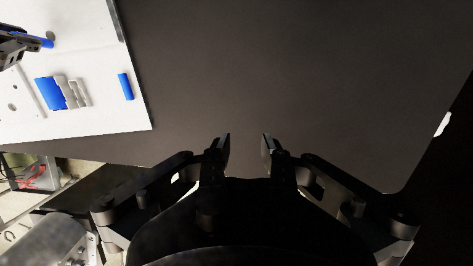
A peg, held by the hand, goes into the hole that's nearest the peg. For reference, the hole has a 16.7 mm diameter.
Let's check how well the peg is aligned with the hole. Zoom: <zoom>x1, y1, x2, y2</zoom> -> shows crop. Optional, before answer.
<zoom>0, 0, 100, 100</zoom>
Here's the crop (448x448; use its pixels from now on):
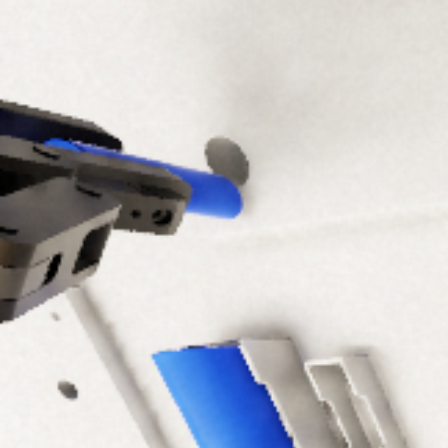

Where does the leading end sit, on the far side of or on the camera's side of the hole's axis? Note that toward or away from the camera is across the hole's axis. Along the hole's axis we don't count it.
Far side
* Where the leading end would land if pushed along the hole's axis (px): (228, 198)
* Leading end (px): (220, 196)
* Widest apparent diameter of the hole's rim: 56 px
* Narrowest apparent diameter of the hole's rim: 36 px

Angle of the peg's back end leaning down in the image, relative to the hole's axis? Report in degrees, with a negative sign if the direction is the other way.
-3

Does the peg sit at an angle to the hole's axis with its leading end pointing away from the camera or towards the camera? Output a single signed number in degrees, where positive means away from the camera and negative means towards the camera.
6
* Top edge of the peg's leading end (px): (216, 173)
